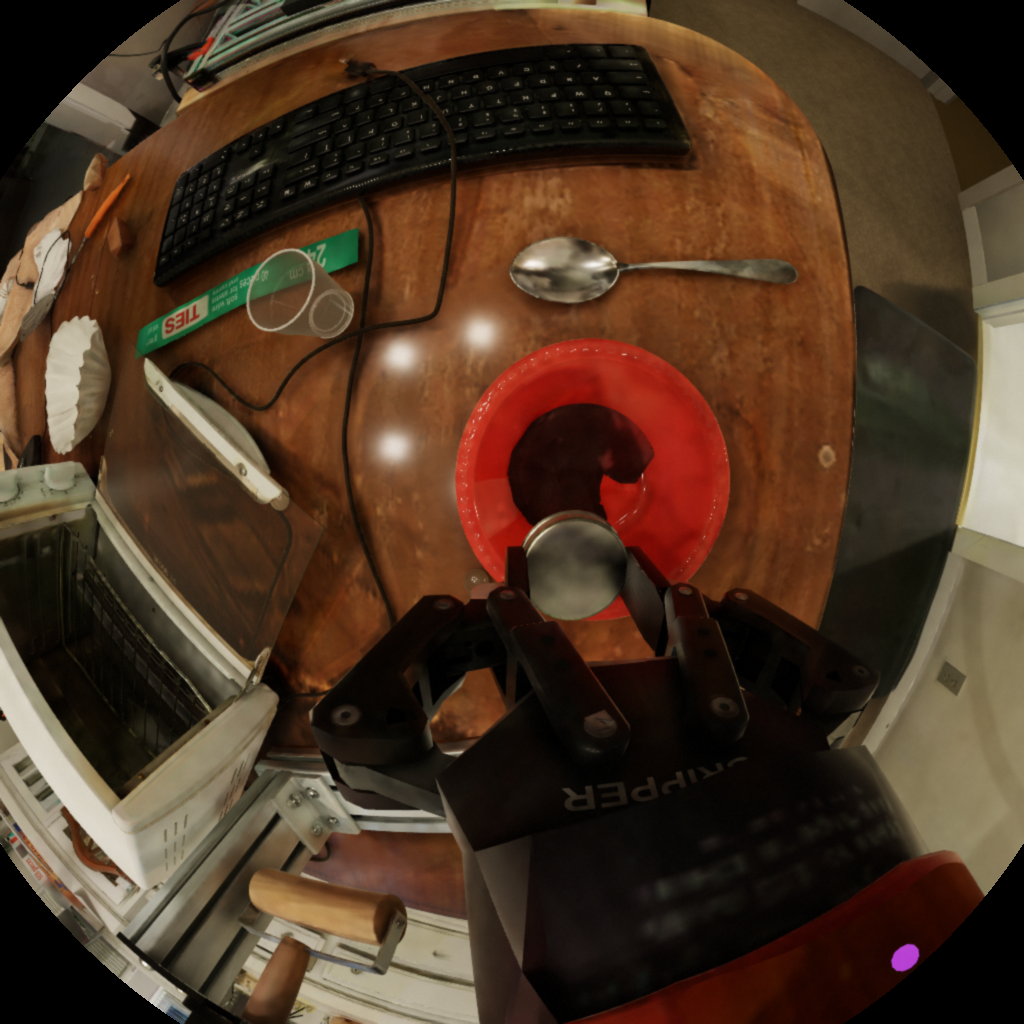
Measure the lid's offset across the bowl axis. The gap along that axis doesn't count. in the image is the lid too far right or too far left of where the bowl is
too far left
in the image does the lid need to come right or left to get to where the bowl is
right
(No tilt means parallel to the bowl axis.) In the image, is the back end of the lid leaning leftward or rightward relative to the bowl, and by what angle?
Rightward, 9°
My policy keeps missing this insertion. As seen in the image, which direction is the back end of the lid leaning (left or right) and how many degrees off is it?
Right, 9 degrees
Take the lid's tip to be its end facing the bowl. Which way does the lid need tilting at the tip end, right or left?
Right
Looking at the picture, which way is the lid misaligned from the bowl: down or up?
Down
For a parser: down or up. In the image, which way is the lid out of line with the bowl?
down
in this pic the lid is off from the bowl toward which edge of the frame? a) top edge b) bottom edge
b
